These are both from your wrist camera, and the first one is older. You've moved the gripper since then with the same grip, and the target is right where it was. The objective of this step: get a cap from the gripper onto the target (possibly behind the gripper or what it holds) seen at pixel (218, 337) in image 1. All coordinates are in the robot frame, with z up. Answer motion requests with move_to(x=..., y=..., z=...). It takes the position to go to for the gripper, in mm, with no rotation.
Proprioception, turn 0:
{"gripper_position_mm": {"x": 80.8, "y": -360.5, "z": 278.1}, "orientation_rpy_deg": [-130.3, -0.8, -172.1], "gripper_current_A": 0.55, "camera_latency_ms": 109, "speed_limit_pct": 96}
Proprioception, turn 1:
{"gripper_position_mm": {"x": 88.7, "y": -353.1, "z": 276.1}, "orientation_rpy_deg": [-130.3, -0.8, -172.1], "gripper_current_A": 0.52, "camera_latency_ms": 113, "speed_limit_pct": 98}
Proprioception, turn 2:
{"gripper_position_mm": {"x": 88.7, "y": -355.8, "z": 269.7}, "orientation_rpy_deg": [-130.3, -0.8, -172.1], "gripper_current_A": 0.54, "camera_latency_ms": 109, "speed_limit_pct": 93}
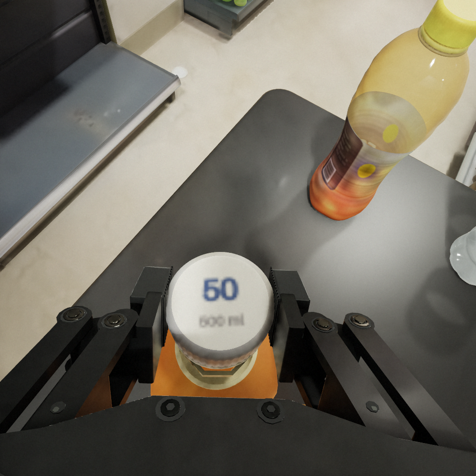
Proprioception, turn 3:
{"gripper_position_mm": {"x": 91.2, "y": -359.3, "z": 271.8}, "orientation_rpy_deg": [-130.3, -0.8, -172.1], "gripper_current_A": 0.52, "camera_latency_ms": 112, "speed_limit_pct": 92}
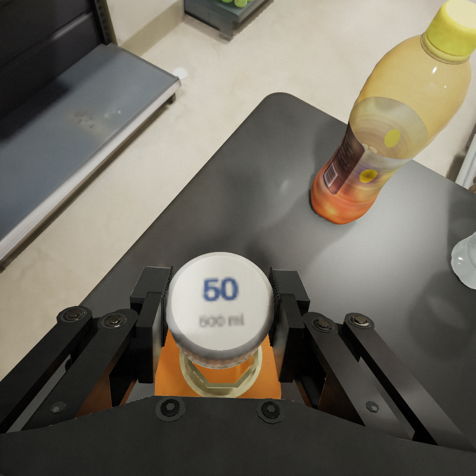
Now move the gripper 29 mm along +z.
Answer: move_to(x=91.2, y=-359.3, z=300.8)
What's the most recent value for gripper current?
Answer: 0.52 A
